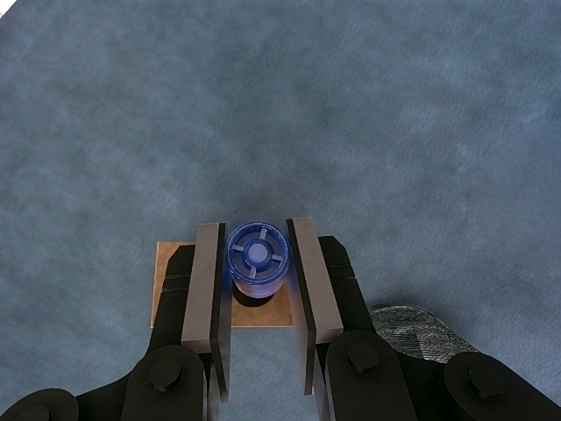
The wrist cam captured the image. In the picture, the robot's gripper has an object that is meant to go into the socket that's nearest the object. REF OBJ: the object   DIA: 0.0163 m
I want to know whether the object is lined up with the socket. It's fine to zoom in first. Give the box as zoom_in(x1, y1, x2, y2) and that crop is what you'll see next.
zoom_in(180, 230, 300, 350)
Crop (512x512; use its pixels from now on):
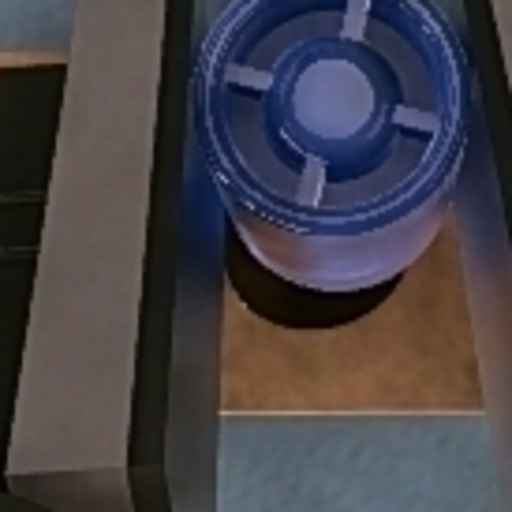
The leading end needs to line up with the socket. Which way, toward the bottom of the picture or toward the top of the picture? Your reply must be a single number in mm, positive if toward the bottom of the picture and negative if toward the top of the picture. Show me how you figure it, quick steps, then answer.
Leading end at (339, 176), socket at (312, 220)
Gap along the axis ≈ 17.3 mm
Pushed straight in, it lands at (339, 200)
Its miss has a component of 19.9 px toward the top of the picture
Scale that way ≈ 12.3 px/mm
Offset = 19.9 / 12.3 = 1.6 mm
Answer: 1.6
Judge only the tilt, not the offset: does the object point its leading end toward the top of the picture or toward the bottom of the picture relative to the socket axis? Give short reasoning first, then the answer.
Leading end at (339, 176)
30 mm back along its center line: (332, 92)
If it were straight, that would be at (338, 113)
The difference has a component of 20.5 px toward the top of the picture
At about 18.11 px/mm, that's 20.5 / 18.11 = 1.1 mm
Its rear end leans asin(1.1 / 30) = 2° that way, so its leading end points toward the bottom of the picture
Answer: Down
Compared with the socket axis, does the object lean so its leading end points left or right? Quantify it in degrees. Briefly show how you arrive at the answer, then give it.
Leading end at (339, 176)
30 mm back along its center line: (332, 92)
If it were straight, that would be at (338, 113)
The difference has a component of 6.4 px left
At about 18.25 px/mm, that's 6.4 / 18.25 = 0.4 mm
Its rear end leans asin(0.4 / 30) = 1° that way, so its leading end points right
Answer: Right, 1 degree
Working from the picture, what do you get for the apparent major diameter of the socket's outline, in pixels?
216 px
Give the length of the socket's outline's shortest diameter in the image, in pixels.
211 px
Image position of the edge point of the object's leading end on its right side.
(451, 176)
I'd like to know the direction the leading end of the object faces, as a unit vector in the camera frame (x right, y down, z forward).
[-0.04, 0.30, 0.95]
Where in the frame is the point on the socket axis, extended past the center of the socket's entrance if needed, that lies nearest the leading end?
(308, 198)
